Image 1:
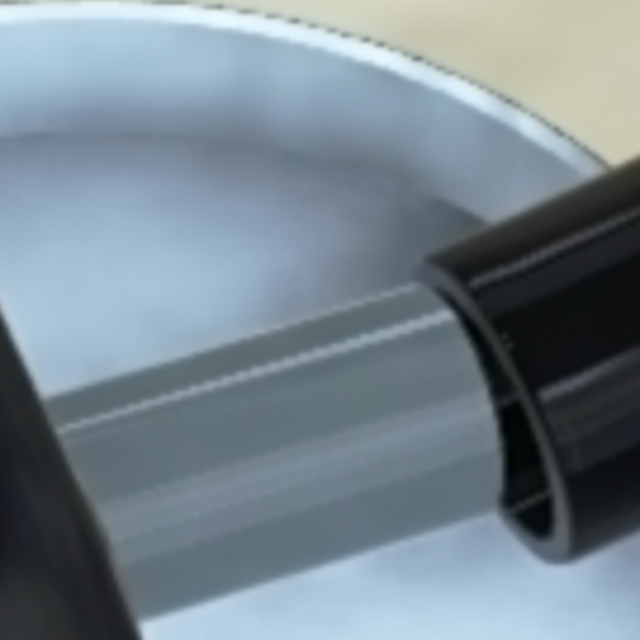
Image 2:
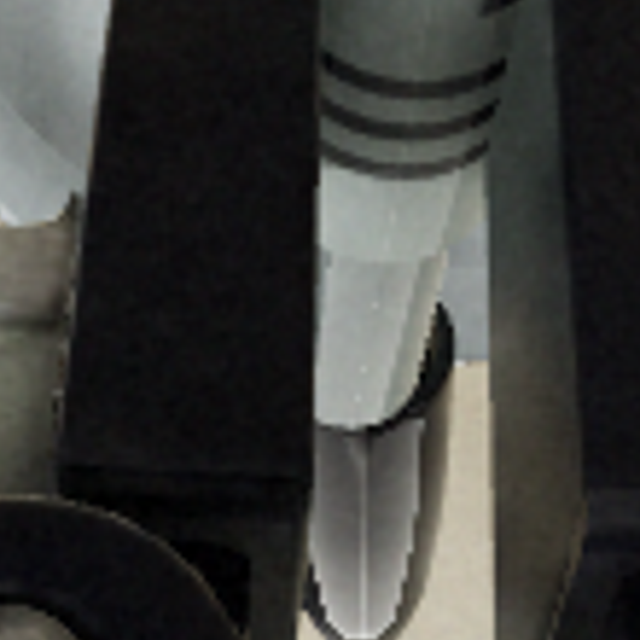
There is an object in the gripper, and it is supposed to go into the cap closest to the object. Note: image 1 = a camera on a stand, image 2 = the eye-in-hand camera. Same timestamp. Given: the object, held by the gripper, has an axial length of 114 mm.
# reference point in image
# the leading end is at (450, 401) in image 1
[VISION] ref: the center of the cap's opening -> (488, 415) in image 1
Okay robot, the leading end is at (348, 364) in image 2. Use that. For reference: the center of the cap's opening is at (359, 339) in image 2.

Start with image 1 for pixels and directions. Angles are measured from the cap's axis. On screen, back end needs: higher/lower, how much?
Lower, 7°

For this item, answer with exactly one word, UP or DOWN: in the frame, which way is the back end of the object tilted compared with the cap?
UP

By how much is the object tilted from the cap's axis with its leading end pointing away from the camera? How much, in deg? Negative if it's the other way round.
4

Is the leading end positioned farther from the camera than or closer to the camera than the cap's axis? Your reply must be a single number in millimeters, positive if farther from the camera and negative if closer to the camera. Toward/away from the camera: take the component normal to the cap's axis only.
-3.0

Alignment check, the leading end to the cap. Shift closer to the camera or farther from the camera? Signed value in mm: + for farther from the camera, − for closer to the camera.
3.0

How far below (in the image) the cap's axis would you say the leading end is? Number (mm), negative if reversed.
-1.1

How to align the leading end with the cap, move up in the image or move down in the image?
down

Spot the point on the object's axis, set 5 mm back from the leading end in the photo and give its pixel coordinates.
(325, 440)

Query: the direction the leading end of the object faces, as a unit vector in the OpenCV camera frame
[0.92, -0.30, 0.24]

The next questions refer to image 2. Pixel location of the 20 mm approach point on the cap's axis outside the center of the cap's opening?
(359, 157)

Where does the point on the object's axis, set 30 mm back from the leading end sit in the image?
(387, 125)

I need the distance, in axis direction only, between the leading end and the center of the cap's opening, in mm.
1.9 mm

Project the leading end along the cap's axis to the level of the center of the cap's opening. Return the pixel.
(348, 379)

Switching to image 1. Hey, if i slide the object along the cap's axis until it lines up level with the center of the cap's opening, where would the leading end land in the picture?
(495, 380)
